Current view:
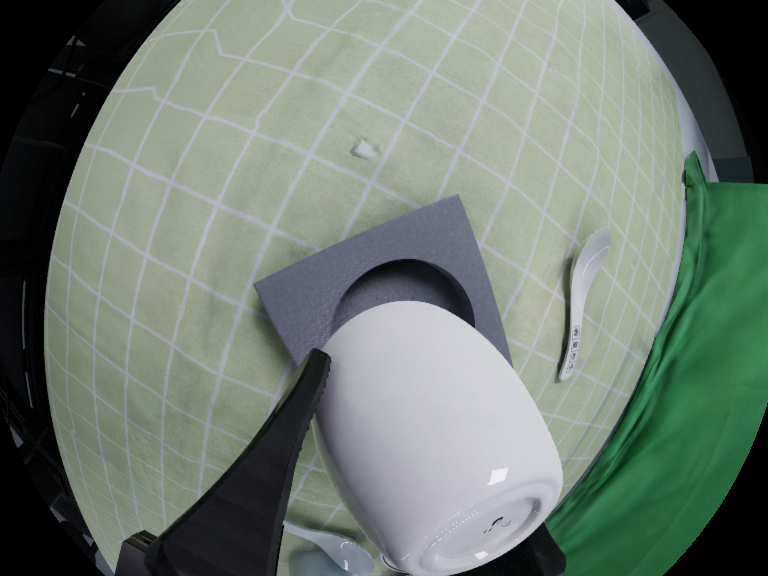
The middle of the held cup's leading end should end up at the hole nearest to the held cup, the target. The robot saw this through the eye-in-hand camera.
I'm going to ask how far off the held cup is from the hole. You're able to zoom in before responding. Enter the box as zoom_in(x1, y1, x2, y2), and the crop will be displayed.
zoom_in(170, 166, 580, 576)
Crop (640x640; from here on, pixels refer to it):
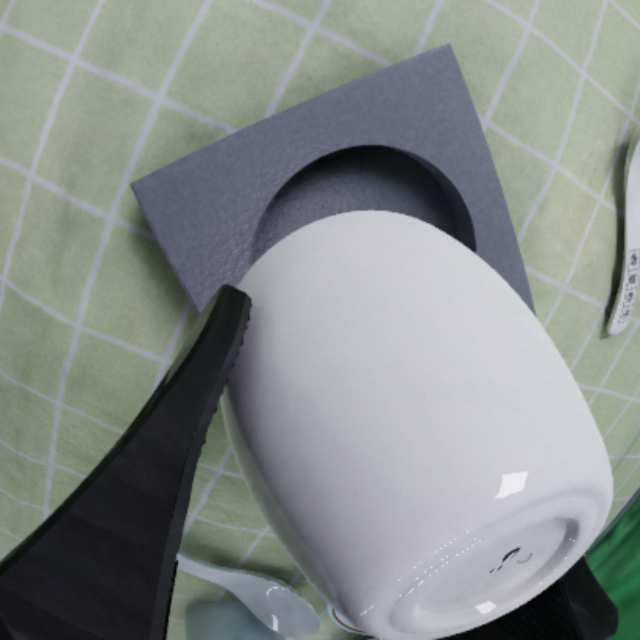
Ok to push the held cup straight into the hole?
Not yet. Move the held cup 0.9 cm to the right and 1.4 cm toward the top of the picture. Then guide it straight in.
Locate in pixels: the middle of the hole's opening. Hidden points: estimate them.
(371,267)
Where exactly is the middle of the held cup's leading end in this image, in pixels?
(361,347)
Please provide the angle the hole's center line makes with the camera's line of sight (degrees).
24 deg
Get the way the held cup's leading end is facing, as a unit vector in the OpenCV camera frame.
[-0.21, -0.14, 0.97]
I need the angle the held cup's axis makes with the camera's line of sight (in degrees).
33 deg
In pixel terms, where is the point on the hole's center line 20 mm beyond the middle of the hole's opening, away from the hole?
(390,289)
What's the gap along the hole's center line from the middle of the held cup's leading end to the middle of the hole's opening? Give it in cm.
2.6 cm
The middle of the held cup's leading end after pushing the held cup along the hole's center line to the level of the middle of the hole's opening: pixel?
(343,310)
